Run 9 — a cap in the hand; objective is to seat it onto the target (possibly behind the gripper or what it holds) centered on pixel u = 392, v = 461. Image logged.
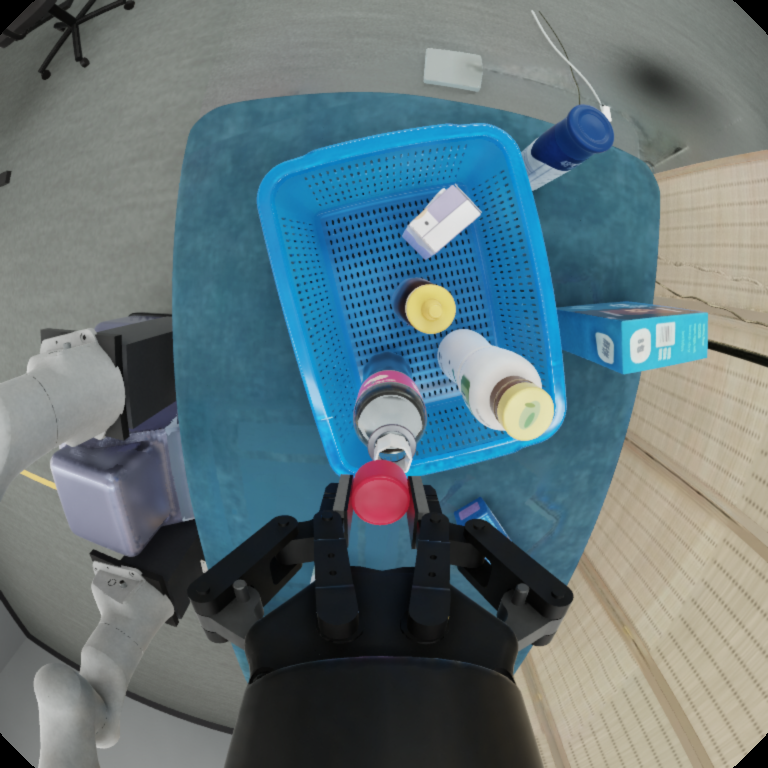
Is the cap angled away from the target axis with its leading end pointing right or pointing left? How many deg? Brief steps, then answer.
Leading end at (380, 484)
20 mm back along its center line: (380, 502)
If it were straight, that would be at (380, 504)
The difference has a component of 0.2 px right
At about 1.98 px/mm, that's 0.2 / 1.98 = 0.1 mm
Its back end leans asin(0.1 / 20) = 0° that way
=> 0°

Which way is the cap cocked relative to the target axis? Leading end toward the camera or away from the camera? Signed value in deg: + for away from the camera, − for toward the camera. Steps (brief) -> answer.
Leading end at (380, 484)
20 mm back along its center line: (380, 502)
If it were straight, that would be at (380, 504)
The difference has a component of 2.3 px toward the camera
At about 1.59 px/mm, that's 2.3 / 1.59 = 1.4 mm
Its back end leans asin(1.4 / 20) = 4° that way, so its leading end points away from the camera
=> 4

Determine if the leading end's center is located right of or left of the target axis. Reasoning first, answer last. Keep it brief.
Leading end at (380, 484), target at (392, 461)
Gap along the axis ≈ 32.4 mm
Pushed straight on, it lands at (380, 457)
Its miss has a component of 12.3 px left
Scale that way ≈ 1.56 px/mm
Offset = 12.3 / 1.56 = 7.9 mm
=> Left

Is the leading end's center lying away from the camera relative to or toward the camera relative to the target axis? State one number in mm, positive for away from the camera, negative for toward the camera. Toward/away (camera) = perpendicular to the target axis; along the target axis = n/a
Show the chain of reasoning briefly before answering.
Leading end at (380, 484), target at (392, 461)
Gap along the axis ≈ 32.4 mm
Pushed straight on, it lands at (380, 457)
Its miss has a component of 4.3 px toward the camera
Scale that way ≈ 1.37 px/mm
Offset = 4.3 / 1.37 = 3.1 mm
=> -3.1

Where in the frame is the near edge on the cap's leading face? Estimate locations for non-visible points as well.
(379, 459)

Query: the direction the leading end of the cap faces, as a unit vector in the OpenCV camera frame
[-0.01, -0.20, 0.98]
